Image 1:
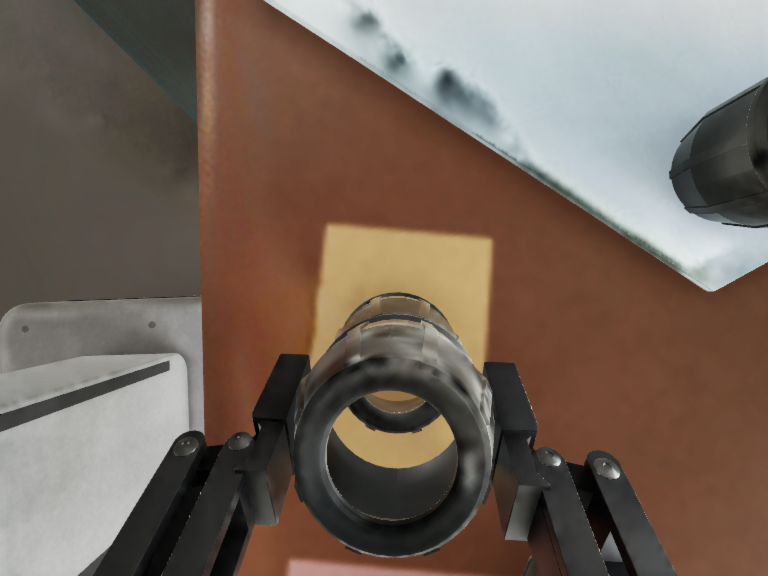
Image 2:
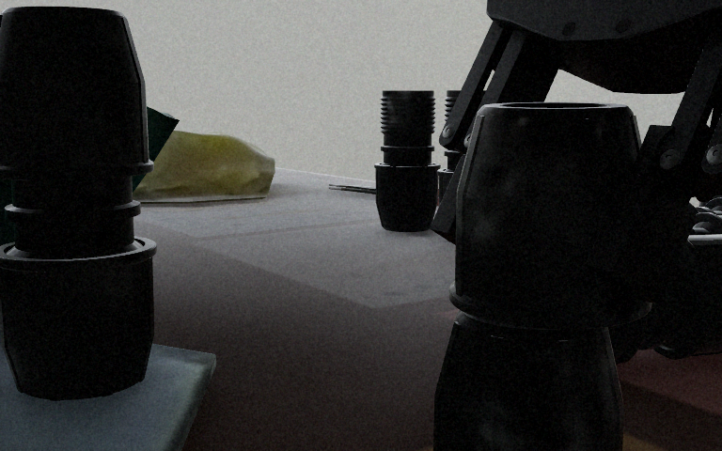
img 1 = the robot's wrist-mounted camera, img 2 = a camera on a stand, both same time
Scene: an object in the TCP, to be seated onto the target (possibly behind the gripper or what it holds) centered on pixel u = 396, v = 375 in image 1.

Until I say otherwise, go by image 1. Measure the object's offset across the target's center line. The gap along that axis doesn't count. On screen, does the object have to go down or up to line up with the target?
Up
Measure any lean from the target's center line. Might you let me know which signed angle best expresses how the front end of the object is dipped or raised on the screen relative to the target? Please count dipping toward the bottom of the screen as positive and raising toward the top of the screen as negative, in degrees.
+2°
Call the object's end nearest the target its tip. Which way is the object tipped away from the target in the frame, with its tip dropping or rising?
dropping
